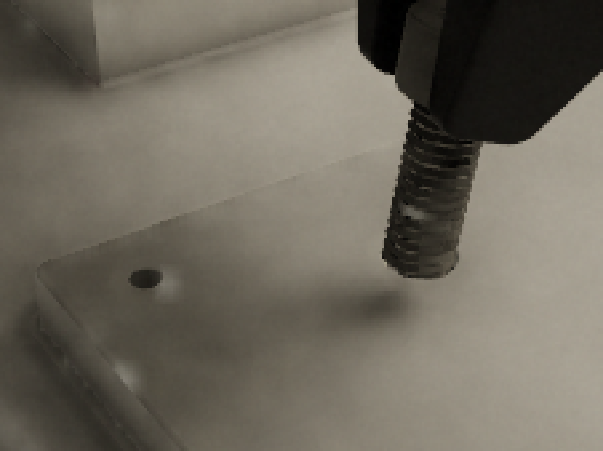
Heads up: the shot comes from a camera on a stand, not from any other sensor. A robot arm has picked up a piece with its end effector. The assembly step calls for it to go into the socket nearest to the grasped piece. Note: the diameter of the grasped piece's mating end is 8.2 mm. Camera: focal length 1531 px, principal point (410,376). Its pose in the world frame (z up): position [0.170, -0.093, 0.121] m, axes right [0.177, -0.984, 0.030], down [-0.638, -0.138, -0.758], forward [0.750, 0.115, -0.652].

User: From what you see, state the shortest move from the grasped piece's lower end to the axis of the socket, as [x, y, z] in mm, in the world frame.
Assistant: [8.8, 0.9, 0.0]

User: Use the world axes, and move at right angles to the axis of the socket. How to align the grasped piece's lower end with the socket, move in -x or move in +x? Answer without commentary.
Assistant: +x

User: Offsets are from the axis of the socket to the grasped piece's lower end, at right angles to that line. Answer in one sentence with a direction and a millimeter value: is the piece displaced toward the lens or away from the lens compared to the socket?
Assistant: It is displaced 8.8 mm toward the lens.

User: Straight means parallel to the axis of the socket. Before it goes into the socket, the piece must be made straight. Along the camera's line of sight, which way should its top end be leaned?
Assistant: Toward the camera

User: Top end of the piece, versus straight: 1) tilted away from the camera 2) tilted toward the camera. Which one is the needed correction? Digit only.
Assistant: 2

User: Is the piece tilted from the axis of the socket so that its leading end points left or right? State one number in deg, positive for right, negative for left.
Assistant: -9

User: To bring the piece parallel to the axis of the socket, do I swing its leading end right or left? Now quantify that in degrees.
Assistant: right, 9°

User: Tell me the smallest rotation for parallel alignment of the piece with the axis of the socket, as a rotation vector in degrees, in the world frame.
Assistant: [-8, -9, 0]

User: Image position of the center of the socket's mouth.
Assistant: (420,254)

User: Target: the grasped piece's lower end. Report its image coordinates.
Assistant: (416,261)

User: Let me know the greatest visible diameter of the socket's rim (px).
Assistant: 76 px

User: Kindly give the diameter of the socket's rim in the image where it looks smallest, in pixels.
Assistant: 44 px

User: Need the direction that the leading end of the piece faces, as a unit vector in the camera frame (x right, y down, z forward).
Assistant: [-0.19, 0.82, 0.53]

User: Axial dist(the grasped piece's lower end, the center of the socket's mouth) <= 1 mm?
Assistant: no

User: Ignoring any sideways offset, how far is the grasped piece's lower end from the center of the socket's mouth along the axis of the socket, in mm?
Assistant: 5.5 mm

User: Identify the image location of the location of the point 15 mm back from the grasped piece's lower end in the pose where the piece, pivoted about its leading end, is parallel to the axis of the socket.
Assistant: (421,146)

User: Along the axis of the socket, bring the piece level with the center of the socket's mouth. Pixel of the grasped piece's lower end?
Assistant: (415,300)

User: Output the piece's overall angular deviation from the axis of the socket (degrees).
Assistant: 12°
